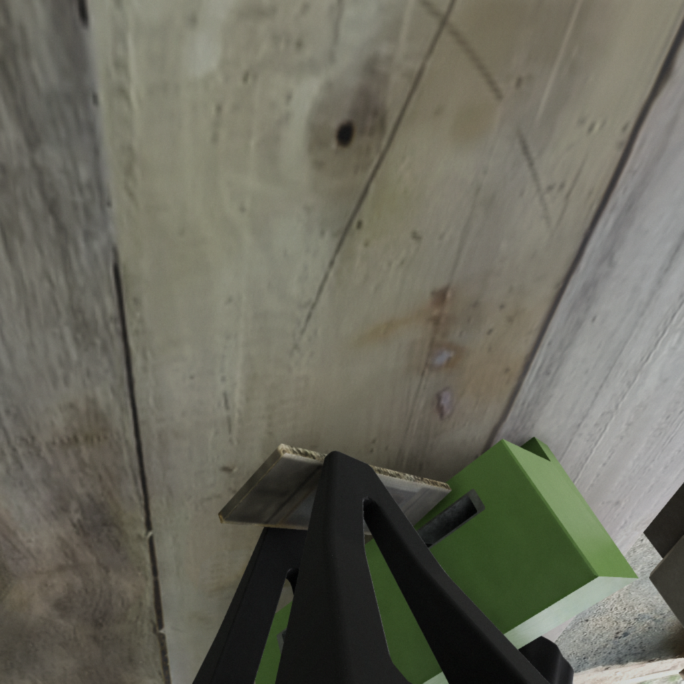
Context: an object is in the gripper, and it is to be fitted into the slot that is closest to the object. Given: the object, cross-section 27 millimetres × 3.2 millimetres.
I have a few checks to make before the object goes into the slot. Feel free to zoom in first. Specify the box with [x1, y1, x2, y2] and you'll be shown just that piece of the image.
[200, 320, 560, 680]
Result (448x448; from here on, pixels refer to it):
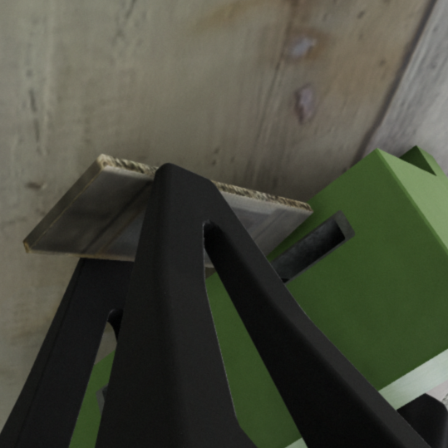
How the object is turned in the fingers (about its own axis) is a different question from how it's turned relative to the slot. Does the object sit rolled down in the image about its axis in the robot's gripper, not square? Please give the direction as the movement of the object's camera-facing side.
no
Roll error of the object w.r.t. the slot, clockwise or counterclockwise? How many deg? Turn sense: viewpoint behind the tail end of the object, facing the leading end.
counterclockwise, 5°
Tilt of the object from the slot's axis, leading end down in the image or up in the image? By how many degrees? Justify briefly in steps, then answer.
Leading end at (279, 237)
50 mm back along its center line: (167, 220)
If it were straight, that would be at (165, 215)
The difference has a component of 4.7 px down in the image
At about 4.44 px/mm, that's 4.7 / 4.44 = 1.1 mm
Its tail end leans asin(1.1 / 50) = 1° that way, so its leading end points up in the image
So: up, 1°
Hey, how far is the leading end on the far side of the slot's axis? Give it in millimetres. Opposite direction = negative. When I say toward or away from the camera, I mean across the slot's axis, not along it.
+4.7
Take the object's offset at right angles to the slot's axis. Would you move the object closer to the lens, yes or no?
Yes
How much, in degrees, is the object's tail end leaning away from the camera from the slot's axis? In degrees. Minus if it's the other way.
-1
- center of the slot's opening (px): (299, 257)
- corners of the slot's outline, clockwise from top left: (256, 274), (333, 217), (346, 238), (266, 296)
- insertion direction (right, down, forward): [0.65, 0.34, 0.68]
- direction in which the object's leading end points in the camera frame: [0.64, 0.32, 0.70]
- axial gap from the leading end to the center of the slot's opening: 4.3 mm
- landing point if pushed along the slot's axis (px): (287, 239)
